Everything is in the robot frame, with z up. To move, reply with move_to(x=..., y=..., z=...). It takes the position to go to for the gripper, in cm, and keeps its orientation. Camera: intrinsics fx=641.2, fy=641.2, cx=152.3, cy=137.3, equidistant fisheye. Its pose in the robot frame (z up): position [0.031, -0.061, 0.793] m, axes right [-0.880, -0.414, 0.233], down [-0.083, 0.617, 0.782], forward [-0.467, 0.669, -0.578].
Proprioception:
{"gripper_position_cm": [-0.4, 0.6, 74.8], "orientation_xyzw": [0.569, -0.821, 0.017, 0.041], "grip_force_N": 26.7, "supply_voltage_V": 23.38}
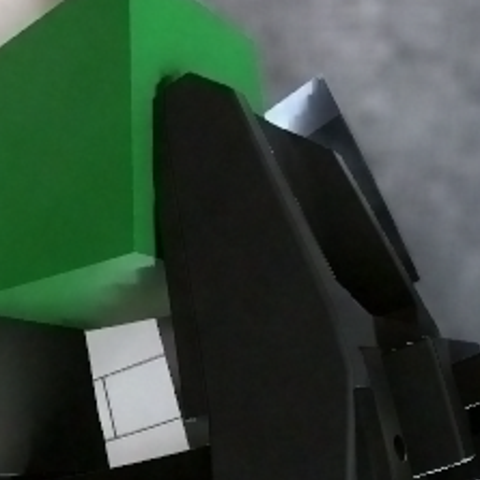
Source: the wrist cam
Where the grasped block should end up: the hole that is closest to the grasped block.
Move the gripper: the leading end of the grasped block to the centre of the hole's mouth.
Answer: move_to(x=-2.8, y=1.4, z=74.9)

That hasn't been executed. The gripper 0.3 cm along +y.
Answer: move_to(x=-0.4, y=0.9, z=74.8)
